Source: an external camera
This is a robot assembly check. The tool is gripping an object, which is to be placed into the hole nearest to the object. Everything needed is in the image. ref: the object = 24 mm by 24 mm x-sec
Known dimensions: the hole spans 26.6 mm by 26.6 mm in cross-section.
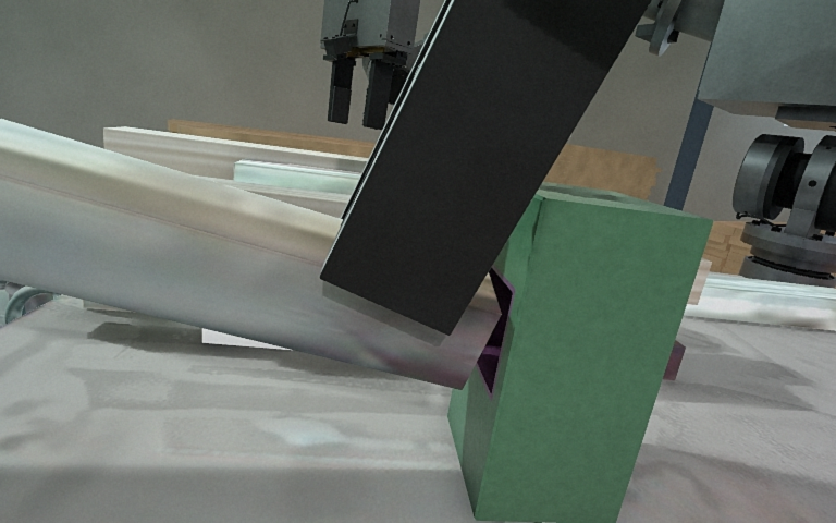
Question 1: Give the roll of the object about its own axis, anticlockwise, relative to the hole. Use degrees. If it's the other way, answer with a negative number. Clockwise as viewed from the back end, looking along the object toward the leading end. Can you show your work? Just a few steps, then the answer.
Across its leading end, its midline runs from (457, 358) to (493, 285)
Matched to the hole, that would run from (458, 364) to (491, 280)
So it's rolled about 13° clockwise
Answer: -13
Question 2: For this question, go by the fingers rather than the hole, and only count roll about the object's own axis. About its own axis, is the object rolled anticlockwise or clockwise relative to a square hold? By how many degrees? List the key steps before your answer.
Across its leading end, its midline runs from (457, 358) to (493, 285)
Square in the fingers, that would run from (458, 363) to (491, 280)
So it's rolled about 11° clockwise
Answer: Clockwise, 11°
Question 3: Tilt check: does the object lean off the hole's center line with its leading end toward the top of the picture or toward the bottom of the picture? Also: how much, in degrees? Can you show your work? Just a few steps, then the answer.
Leading end at (474, 323)
50 mm back along its center line: (277, 270)
If it were straight, that would be at (271, 305)
The difference has a component of 34.8 px toward the top of the picture
At about 4.24 px/mm, that's 34.8 / 4.24 = 8.2 mm
Its back end leans asin(8.2 / 50) = 9° that way, so its leading end points toward the bottom of the picture
Answer: Down, 9°
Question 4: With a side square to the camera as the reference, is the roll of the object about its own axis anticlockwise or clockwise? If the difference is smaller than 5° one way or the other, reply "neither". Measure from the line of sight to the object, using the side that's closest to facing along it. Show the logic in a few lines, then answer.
Across its leading end, its midline runs from (457, 358) to (493, 285)
Square to the camera, that would run from (462, 369) to (486, 277)
So it's rolled about 33° clockwise
Answer: Clockwise
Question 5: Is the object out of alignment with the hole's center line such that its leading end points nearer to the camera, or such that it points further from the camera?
Further
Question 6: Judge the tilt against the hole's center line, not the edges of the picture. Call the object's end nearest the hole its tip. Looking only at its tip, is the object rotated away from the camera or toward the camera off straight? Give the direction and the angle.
Away from the camera, 4°
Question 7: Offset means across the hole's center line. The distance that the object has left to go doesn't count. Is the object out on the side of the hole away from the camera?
No
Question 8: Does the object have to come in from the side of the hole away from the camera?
No
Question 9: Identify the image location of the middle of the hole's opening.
(487, 321)
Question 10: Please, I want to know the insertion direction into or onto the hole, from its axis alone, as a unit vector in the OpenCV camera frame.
[0.99, 0.10, 0.14]
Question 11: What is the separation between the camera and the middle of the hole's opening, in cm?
12.3 cm
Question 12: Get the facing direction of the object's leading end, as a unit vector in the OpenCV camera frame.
[0.95, 0.27, 0.18]
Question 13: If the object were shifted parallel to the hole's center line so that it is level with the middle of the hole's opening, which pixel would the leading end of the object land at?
(491, 324)
